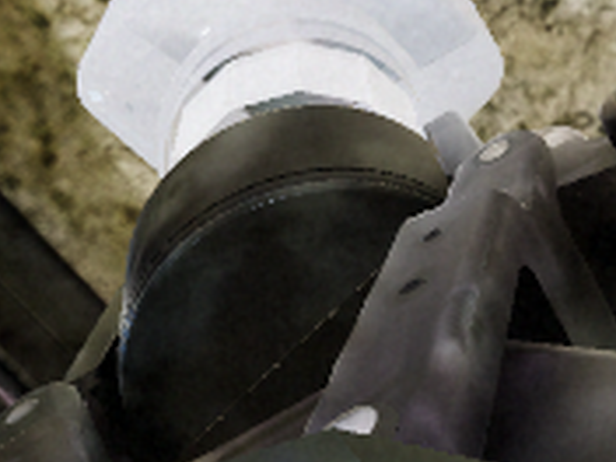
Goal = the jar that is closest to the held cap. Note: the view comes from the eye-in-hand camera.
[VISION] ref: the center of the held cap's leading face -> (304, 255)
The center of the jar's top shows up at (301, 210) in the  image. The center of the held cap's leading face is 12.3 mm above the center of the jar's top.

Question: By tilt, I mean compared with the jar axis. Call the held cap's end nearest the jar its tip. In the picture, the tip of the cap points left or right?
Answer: left
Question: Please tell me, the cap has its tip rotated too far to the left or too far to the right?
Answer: Too far to the left.
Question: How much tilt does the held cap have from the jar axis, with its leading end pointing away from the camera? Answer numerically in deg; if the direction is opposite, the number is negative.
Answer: -3
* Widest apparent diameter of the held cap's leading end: 349 px
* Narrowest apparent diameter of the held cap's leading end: 284 px
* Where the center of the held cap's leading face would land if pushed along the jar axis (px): (302, 208)
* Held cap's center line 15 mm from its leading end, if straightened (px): (308, 325)
